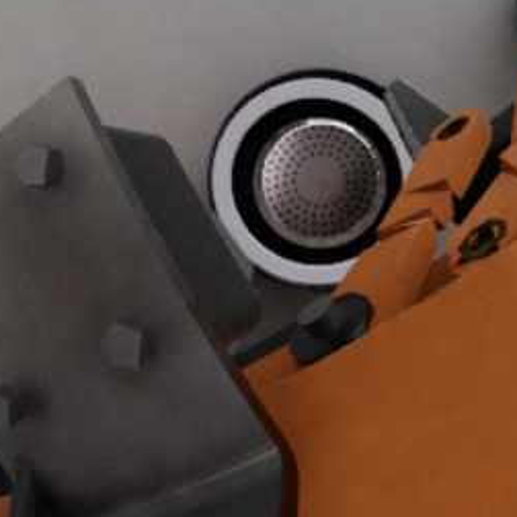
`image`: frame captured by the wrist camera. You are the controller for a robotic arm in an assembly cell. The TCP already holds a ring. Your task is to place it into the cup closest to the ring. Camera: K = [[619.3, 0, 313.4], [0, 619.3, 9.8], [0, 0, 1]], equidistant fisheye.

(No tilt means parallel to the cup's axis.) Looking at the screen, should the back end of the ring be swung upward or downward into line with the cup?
upward
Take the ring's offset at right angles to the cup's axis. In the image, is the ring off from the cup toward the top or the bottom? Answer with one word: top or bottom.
bottom
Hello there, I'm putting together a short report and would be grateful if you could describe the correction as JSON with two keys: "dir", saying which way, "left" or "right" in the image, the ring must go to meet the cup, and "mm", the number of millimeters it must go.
{"dir": "right", "mm": 2.4}
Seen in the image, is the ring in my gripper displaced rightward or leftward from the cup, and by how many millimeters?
Leftward, 2.4 mm
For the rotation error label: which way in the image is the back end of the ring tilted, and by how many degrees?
Left, 9.4°
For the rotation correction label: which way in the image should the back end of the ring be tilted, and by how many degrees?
Right, 9.4°
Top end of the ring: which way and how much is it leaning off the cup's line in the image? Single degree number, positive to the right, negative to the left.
-9.4°
